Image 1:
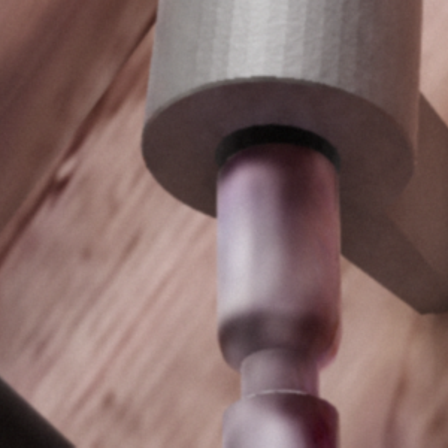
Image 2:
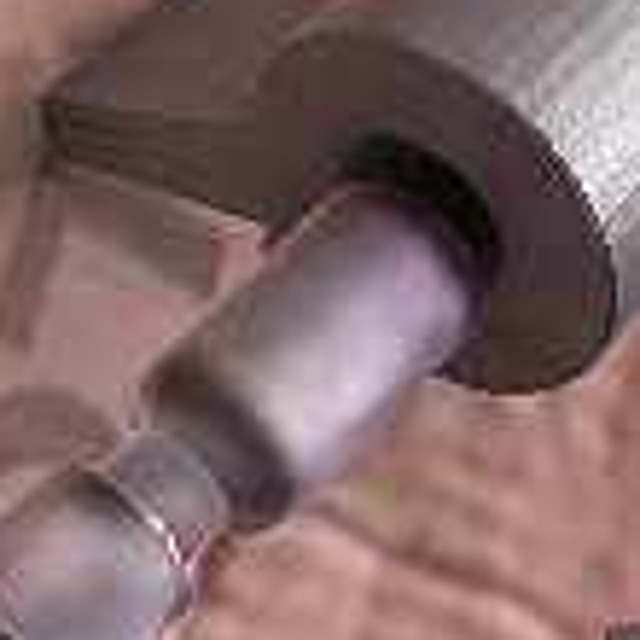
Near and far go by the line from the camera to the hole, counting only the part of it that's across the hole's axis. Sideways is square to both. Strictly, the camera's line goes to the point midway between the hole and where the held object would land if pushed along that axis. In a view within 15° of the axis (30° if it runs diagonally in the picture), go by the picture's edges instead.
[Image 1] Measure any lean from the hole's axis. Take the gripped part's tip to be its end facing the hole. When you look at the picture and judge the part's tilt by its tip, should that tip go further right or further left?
The tip should go further right.
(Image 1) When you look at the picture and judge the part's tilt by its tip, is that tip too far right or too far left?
The tip is too far left.
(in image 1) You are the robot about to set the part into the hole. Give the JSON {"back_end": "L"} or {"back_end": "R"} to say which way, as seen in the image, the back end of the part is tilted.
{"back_end": "R"}
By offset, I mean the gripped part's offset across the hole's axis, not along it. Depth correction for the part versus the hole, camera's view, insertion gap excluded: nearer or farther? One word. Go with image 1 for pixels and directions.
farther
